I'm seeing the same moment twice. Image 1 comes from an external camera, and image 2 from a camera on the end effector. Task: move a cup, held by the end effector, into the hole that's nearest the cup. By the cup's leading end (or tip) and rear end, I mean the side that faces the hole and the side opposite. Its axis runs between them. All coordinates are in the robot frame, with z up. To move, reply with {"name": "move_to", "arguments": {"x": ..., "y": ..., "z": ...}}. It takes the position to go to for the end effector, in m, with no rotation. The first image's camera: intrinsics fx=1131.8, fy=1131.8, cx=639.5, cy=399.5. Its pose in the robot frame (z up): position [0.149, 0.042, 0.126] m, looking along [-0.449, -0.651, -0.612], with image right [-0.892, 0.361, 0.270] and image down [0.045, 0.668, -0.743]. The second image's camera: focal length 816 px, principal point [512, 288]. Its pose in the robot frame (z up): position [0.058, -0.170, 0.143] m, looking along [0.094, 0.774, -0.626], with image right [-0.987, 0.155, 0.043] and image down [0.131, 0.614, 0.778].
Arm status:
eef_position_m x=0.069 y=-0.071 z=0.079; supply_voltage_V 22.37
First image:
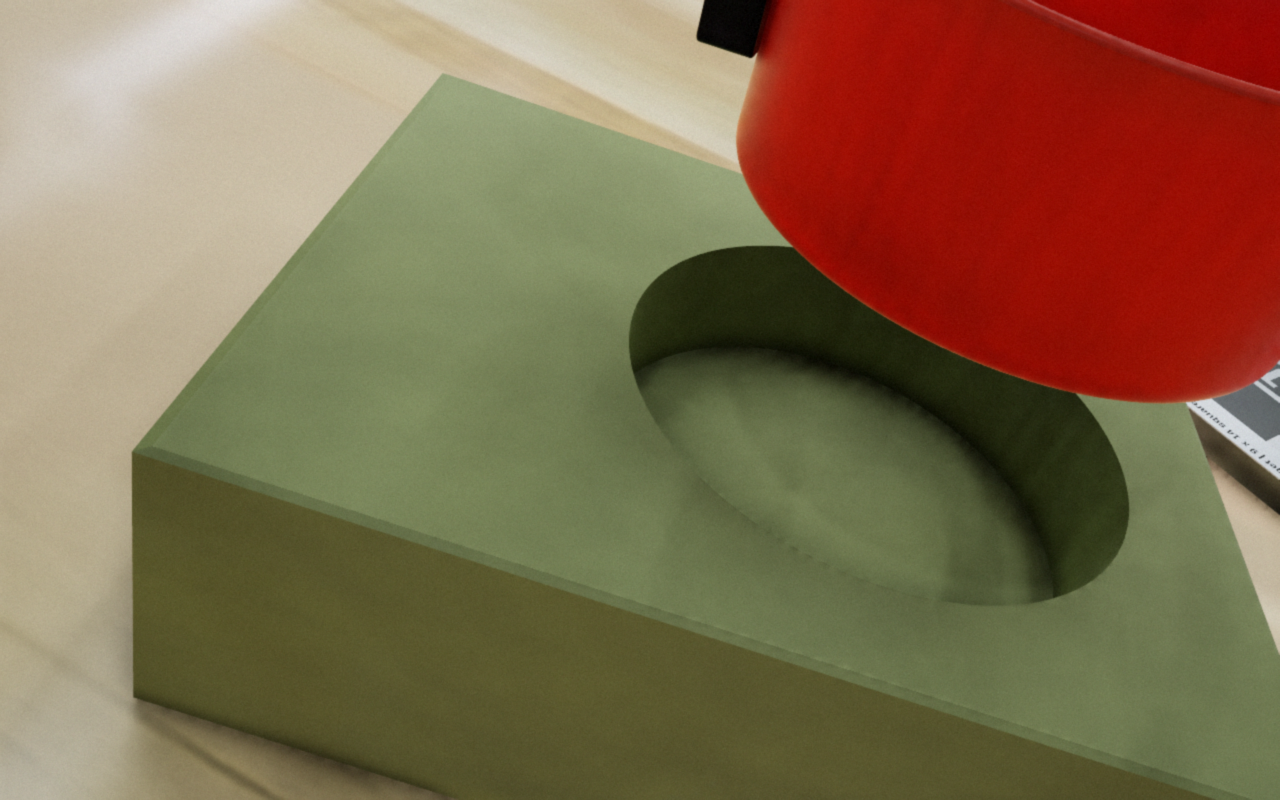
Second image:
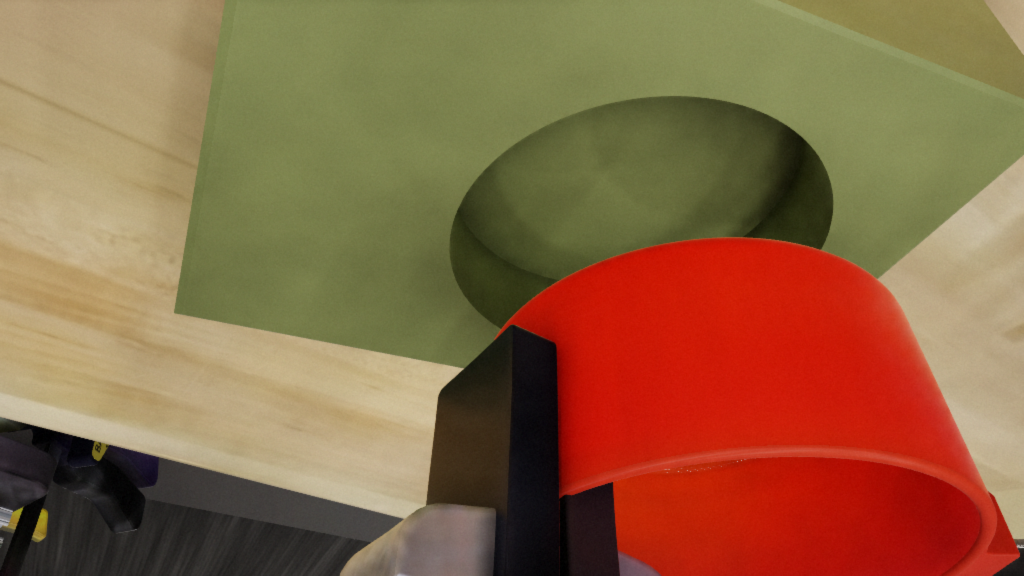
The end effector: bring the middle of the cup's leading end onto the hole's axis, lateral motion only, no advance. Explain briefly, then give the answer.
Now at x=0.069 y=-0.071 z=0.079
Move by x=0.004 y=0.000 z=0.000
x: 0.069 + 0.004 = 0.073
y: -0.071 + 0.000 = -0.071
z: 0.079 + 0.000 = 0.079
So: {"name": "move_to", "arguments": {"x": 0.073, "y": -0.071, "z": 0.079}}

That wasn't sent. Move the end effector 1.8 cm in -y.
{"name": "move_to", "arguments": {"x": 0.069, "y": -0.089, "z": 0.079}}
